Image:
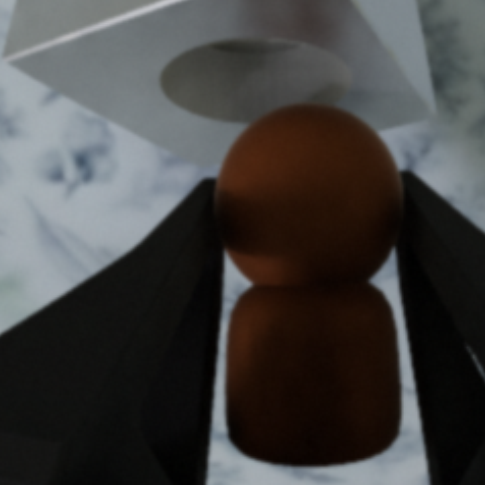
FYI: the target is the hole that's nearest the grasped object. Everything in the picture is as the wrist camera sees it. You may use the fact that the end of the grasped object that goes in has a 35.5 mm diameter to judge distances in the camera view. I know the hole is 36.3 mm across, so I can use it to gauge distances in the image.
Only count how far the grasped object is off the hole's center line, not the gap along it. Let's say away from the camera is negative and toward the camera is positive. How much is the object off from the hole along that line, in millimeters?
-6.8 mm

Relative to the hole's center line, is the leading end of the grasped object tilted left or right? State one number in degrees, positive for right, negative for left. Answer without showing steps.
1.4

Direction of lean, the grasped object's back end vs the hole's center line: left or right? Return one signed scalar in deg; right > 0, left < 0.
-1.4

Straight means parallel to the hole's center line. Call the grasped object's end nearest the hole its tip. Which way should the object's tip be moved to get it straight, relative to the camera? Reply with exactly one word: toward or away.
away

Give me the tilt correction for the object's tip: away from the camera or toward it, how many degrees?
Away from the camera, 7.8°

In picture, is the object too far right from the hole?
Yes

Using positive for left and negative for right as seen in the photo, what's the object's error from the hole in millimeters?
-9.6 mm
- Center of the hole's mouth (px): (256, 87)
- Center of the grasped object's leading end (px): (306, 105)
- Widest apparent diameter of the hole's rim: 192 px
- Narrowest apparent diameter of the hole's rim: 85 px
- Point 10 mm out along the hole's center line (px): (256, 136)
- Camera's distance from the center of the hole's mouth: 10.9 cm
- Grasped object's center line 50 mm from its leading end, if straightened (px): (321, 363)
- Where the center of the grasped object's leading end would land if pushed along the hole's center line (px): (305, 99)
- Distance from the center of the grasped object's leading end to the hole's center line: 11.8 mm
